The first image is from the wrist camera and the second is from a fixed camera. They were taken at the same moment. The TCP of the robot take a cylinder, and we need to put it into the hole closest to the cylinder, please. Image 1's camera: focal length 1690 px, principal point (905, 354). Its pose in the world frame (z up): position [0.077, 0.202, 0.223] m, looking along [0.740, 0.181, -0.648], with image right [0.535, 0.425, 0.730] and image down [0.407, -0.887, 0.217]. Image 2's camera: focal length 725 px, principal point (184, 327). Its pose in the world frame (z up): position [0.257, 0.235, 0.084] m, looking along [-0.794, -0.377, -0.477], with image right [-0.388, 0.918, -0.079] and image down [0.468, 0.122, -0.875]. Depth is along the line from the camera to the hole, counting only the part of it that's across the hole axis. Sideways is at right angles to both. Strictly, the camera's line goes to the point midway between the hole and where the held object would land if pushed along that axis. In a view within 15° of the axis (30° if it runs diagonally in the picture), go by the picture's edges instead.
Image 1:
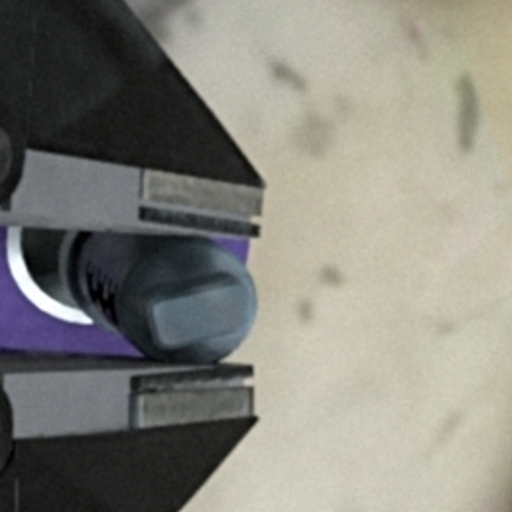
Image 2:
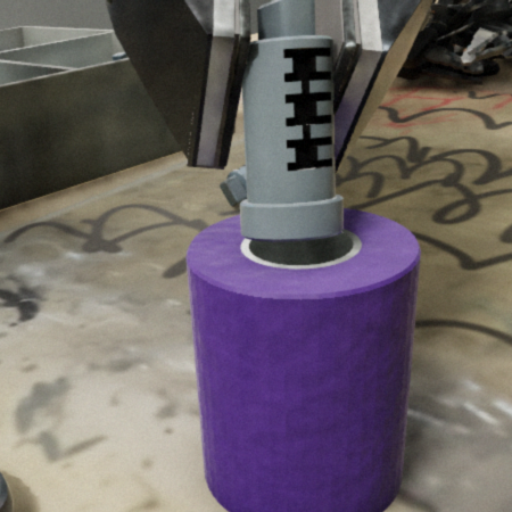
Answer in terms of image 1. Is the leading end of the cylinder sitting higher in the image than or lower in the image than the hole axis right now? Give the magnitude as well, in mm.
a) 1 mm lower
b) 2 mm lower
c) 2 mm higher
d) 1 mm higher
a

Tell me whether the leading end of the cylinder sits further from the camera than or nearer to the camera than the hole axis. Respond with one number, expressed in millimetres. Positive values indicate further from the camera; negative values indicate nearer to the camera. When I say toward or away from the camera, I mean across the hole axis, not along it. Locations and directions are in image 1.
3

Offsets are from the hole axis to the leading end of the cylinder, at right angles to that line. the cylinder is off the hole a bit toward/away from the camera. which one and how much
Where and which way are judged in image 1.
away, 3 mm

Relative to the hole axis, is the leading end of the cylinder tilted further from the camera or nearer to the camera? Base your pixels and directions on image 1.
further

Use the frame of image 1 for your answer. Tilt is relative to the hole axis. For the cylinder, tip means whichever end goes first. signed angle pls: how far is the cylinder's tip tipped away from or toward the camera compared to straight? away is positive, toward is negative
+12°
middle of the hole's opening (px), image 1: (97, 240)
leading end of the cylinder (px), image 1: (134, 262)
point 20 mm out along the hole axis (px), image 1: (182, 275)
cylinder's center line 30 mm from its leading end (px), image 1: (200, 313)
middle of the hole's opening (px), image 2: (300, 244)
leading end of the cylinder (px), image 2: (291, 233)
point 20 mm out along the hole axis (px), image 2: (300, 107)
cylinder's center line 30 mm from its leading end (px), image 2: (285, 9)
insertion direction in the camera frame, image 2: [0.08, 0.88, 0.48]
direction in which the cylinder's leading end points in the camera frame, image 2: [0.07, 0.96, 0.27]
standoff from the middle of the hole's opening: 3 mm
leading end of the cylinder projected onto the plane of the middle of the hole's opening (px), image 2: (292, 252)
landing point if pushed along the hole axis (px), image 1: (122, 257)
